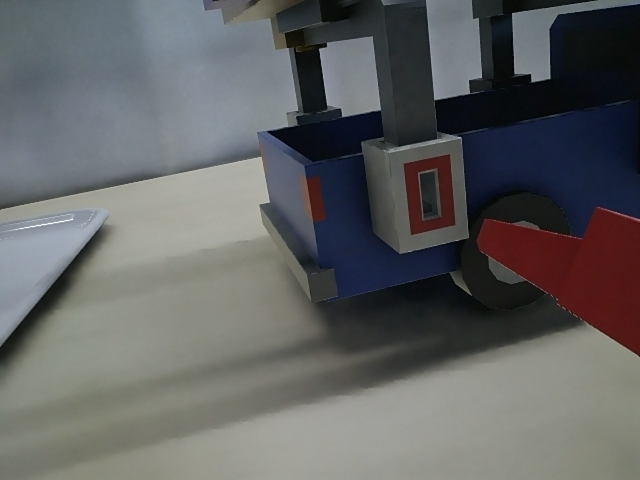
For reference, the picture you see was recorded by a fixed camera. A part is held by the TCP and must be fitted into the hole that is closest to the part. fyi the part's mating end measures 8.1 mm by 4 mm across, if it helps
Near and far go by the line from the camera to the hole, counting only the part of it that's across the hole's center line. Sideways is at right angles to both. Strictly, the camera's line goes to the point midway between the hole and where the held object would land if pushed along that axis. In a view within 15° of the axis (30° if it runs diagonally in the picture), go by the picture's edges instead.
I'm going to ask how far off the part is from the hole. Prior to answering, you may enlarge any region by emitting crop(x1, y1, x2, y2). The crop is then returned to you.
crop(380, 120, 570, 310)
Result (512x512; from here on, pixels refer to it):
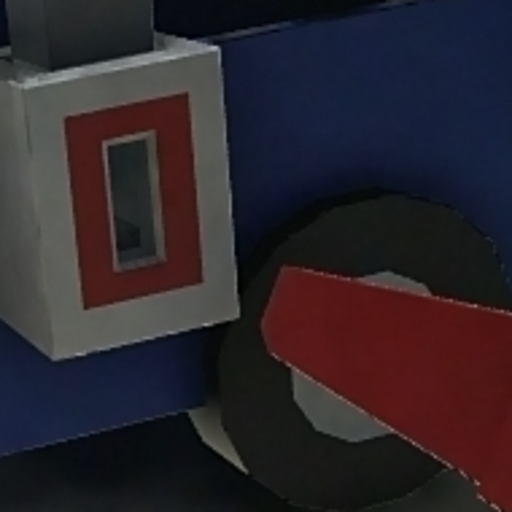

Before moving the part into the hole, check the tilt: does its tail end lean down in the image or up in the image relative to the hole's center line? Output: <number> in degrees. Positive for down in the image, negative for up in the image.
0

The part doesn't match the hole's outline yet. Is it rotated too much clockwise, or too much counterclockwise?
It's rotated too much clockwise.

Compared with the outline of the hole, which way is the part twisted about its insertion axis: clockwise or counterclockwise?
It's twisted clockwise.

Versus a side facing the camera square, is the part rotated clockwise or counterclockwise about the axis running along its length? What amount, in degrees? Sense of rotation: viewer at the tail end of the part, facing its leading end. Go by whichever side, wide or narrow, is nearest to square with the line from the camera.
12 degrees counterclockwise

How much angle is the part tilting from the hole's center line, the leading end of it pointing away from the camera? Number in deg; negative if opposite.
0

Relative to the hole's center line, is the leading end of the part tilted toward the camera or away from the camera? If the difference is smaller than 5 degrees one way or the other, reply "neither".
neither

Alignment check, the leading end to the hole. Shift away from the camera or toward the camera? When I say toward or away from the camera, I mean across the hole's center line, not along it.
Toward

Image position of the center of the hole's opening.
x=135, y=202

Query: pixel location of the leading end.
x=279, y=299

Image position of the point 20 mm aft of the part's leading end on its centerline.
x=406, y=370

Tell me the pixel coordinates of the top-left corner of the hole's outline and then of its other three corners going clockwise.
x=106, y=144, x=152, y=135, x=162, y=258, x=118, y=268

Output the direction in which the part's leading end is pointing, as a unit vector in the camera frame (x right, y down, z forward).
[-0.22, -0.28, 0.93]

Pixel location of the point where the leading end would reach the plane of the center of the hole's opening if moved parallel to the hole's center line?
x=133, y=220

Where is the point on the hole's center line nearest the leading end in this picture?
x=282, y=278
